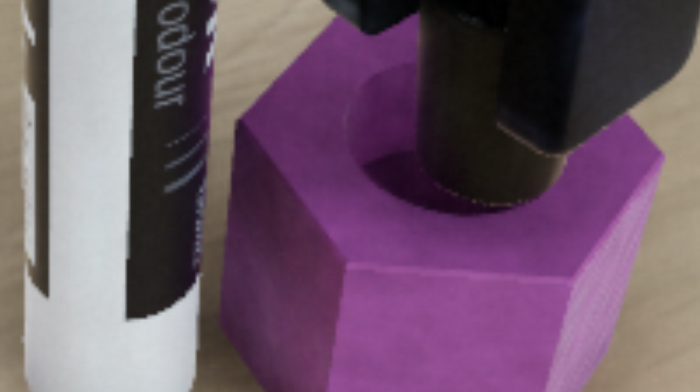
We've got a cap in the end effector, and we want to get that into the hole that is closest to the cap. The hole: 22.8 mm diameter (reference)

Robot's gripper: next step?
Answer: Move the cap 4 mm left and 7 mm away from the camera. Then push it straight in.
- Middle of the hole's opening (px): (454, 135)
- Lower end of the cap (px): (488, 151)
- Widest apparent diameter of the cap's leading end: 155 px
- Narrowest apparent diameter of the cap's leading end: 107 px
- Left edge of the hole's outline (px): (344, 112)
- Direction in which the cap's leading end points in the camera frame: [-0.15, 0.64, 0.76]
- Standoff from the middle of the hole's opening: 5 mm
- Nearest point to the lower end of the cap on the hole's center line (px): (461, 97)
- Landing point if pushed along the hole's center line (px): (480, 188)
